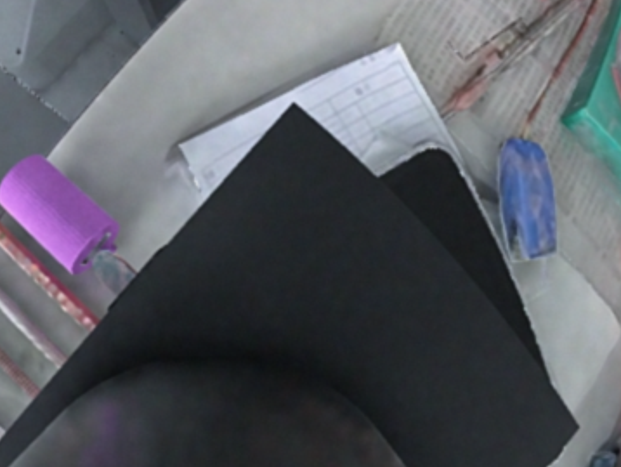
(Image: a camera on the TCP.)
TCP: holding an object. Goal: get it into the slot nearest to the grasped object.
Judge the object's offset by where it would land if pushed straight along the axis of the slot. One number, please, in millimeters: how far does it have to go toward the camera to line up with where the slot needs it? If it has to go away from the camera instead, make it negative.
-5.1 mm

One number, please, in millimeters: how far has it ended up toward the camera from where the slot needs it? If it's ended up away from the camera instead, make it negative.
+5.1 mm

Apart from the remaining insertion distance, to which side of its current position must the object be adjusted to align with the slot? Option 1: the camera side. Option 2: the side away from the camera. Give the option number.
2

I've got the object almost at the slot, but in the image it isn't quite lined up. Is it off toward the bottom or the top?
bottom

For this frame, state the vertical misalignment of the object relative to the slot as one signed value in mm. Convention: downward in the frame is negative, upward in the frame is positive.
-1.6 mm
